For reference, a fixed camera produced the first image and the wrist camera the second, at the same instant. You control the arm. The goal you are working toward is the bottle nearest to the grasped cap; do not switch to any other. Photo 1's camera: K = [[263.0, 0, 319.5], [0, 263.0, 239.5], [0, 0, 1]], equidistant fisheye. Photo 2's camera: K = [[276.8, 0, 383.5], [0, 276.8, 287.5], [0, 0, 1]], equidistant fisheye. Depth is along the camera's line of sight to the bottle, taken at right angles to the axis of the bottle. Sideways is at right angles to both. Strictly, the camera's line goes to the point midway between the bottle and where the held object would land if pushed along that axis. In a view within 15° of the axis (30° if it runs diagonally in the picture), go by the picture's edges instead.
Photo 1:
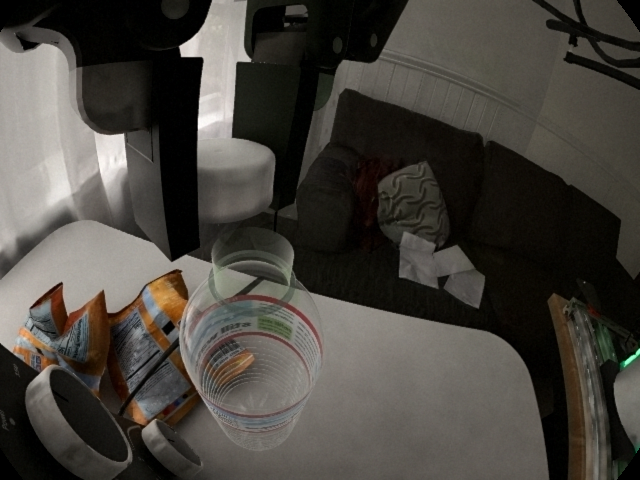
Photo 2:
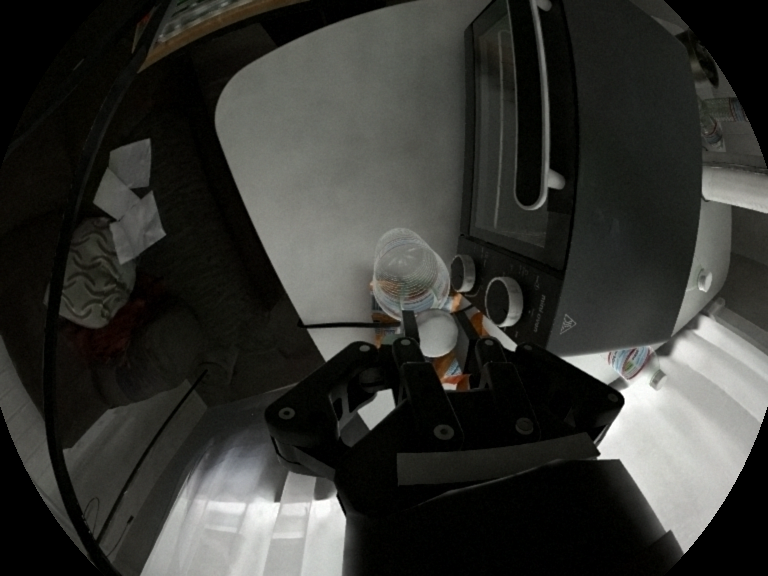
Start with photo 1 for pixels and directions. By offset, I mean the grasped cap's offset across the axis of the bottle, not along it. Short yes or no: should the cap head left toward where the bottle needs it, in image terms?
No
